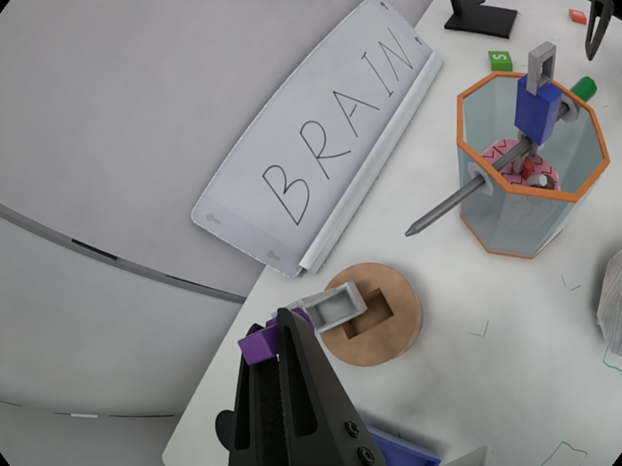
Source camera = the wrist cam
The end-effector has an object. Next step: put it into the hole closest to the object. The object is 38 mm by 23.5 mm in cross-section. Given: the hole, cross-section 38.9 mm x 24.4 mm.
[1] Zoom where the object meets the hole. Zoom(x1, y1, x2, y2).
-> zoom(200, 150, 460, 410)
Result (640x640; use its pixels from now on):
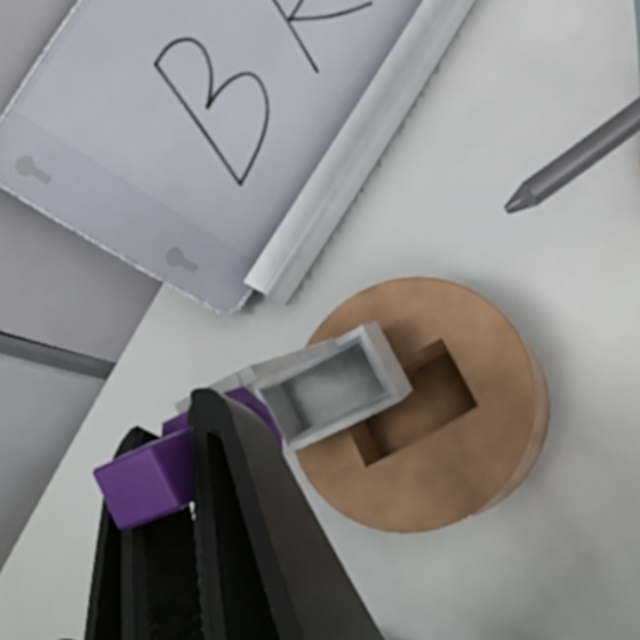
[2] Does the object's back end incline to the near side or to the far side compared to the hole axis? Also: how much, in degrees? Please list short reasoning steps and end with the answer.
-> Leading end at [339, 383]
50 mm back along its center line: [275, 418]
If it were straight, that would be at [251, 357]
The difference has a component of 35.7 px to the near side
At about 3.73 px/mm, that's 35.7 / 3.73 = 9.6 mm
Its back end leans asin(9.6 / 50) = 11° that way, so its leading end points to the far side
=> 11° to the near side
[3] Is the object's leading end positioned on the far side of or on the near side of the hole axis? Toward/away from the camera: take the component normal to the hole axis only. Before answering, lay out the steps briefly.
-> Leading end at [339, 383], hole at [403, 403]
Gap along the axis ≈ 9.6 mm
Pushed straight in, it lands at [352, 387]
Its miss has a component of 54.1 px to the far side
Scale that way ≈ 3.03 px/mm
Offset = 54.1 / 3.03 = 17.9 mm
=> far side
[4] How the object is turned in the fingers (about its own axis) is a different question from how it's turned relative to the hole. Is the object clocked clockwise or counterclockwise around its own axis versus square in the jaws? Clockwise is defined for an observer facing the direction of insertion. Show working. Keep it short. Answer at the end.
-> Across its leading end, its midline runs from [322, 349] to [357, 417]
Square in the fingers, that would run from [319, 351] to [360, 415]
So it's rolled about 5° clockwise
=> clockwise
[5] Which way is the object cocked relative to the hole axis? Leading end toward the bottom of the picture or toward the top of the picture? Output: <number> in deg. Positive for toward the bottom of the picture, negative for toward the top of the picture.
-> -14
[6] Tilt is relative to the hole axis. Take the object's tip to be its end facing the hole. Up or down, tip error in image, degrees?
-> Up 14°
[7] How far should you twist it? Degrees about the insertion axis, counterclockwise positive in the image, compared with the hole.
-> +3
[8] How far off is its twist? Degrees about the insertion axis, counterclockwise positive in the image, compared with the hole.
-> -3
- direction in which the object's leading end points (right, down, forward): [0.39, 0.10, 0.92]
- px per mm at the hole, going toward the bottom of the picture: 3.3
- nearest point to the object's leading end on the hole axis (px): [393, 400]
